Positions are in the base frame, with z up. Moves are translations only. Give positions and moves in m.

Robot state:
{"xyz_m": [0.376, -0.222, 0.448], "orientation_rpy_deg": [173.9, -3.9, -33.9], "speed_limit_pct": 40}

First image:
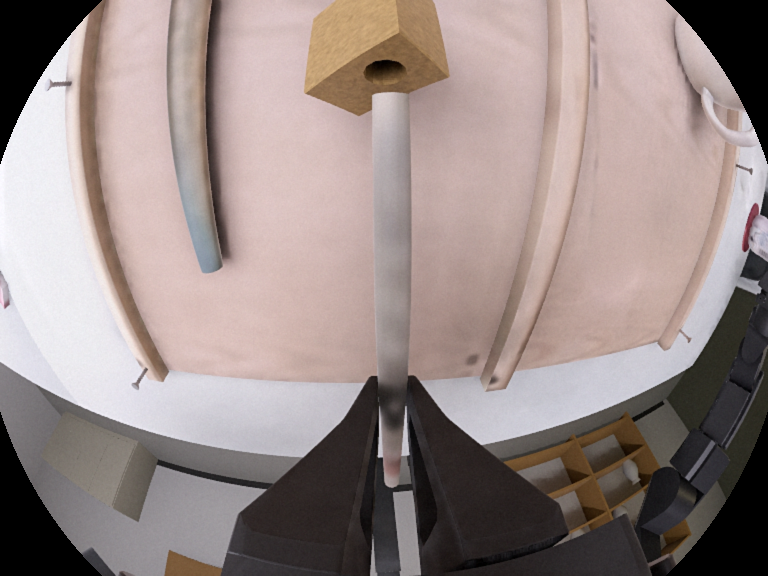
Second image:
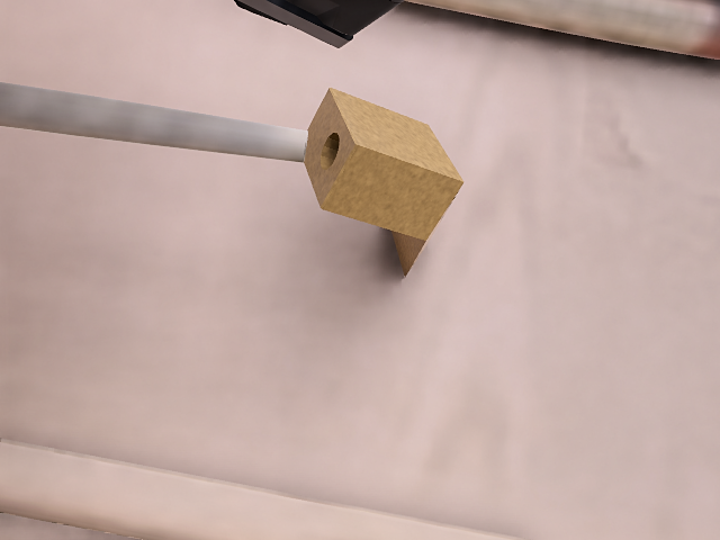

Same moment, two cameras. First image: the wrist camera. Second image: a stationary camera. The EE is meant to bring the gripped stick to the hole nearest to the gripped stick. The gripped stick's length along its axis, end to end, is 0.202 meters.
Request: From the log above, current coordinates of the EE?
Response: [0.376, -0.222, 0.448]
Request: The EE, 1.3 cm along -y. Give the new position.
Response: [0.376, -0.235, 0.448]
